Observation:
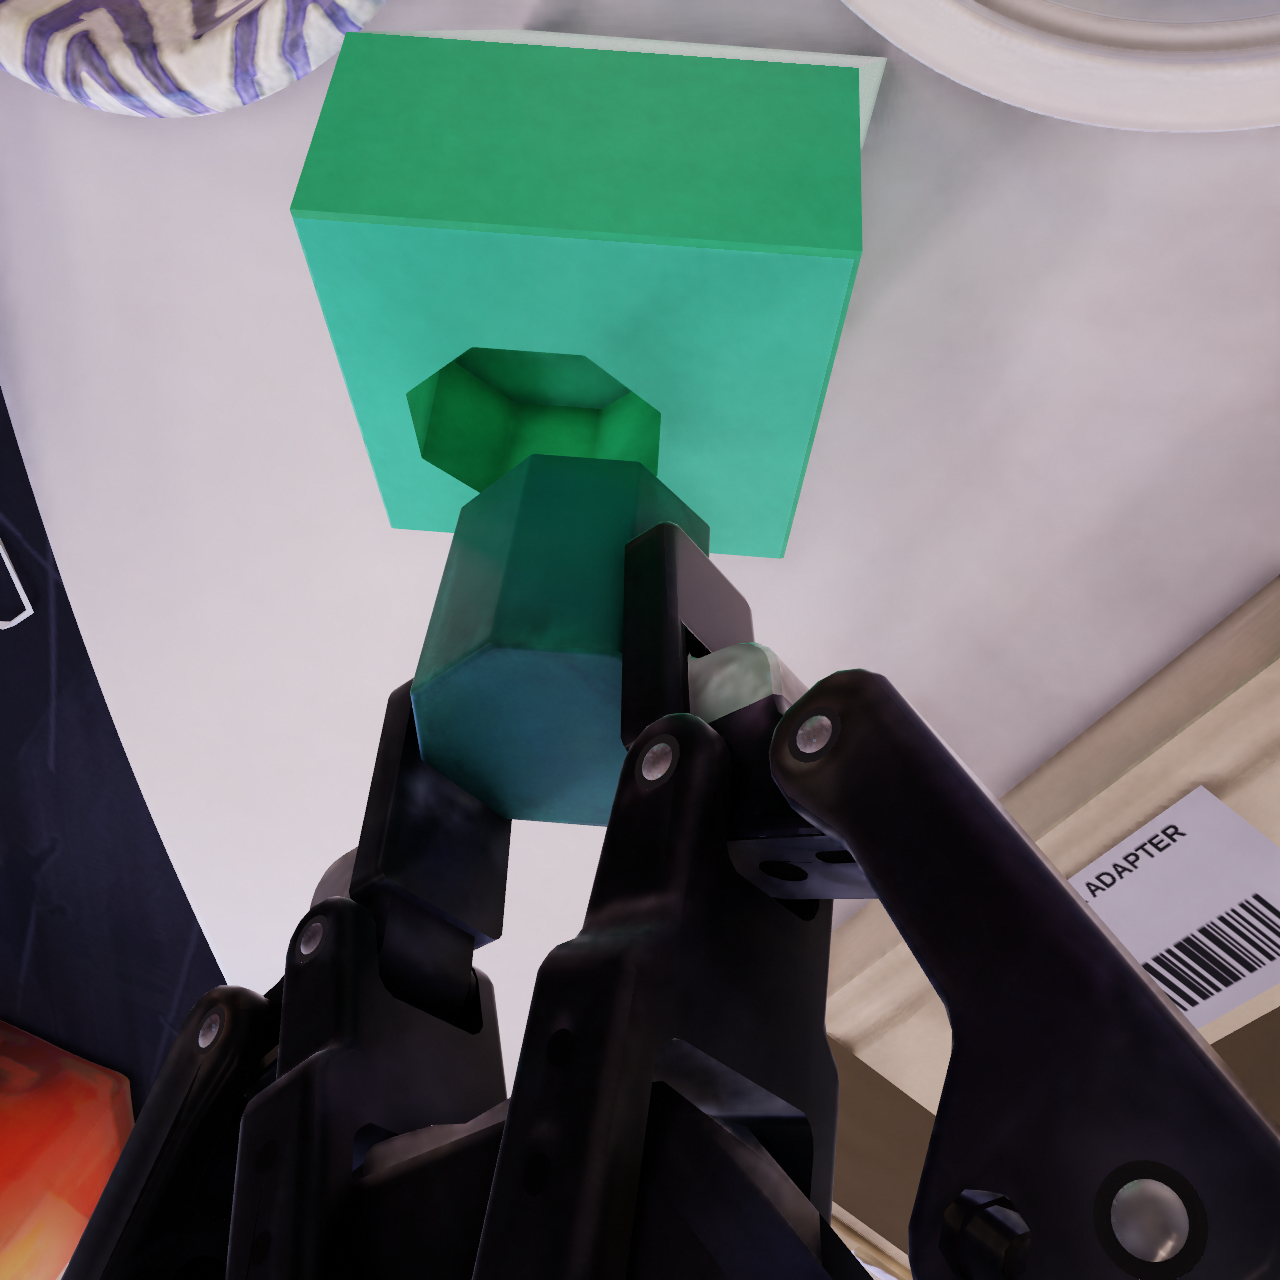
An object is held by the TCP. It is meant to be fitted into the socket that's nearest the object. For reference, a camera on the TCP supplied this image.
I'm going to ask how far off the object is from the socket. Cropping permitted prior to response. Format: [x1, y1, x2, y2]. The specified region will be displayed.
[380, 160, 1150, 930]
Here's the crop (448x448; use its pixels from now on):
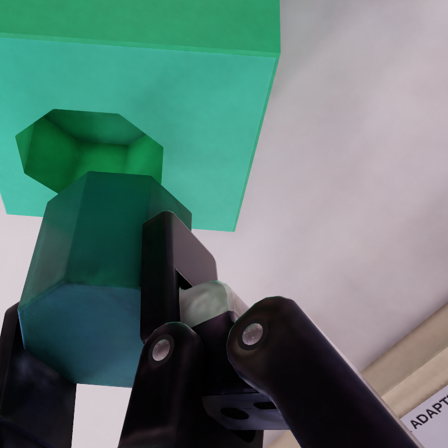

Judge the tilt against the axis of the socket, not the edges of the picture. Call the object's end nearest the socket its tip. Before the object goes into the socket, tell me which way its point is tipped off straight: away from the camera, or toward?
Away

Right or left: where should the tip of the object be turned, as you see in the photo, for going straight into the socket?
left

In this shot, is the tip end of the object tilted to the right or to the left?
It's tilted to the right.

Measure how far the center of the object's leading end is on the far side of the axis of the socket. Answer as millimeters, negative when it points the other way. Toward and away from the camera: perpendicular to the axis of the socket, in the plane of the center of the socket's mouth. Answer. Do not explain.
3.5

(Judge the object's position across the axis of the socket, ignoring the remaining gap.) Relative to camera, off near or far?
Far

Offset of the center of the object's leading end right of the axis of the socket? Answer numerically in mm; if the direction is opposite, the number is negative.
10.4

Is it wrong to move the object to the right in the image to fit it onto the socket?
Yes

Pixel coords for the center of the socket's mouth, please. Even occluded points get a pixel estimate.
(90, 160)

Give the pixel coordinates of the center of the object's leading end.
(119, 229)

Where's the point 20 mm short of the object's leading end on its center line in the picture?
(111, 281)

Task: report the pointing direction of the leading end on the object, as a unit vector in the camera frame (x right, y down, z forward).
[0.07, -0.72, 0.69]

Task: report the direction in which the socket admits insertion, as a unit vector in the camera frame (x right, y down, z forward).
[0.08, -0.88, 0.46]

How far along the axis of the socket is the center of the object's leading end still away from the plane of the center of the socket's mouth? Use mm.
18.9 mm

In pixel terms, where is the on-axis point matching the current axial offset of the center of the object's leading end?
(82, 216)

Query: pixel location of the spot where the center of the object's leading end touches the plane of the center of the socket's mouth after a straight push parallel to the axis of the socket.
(126, 173)
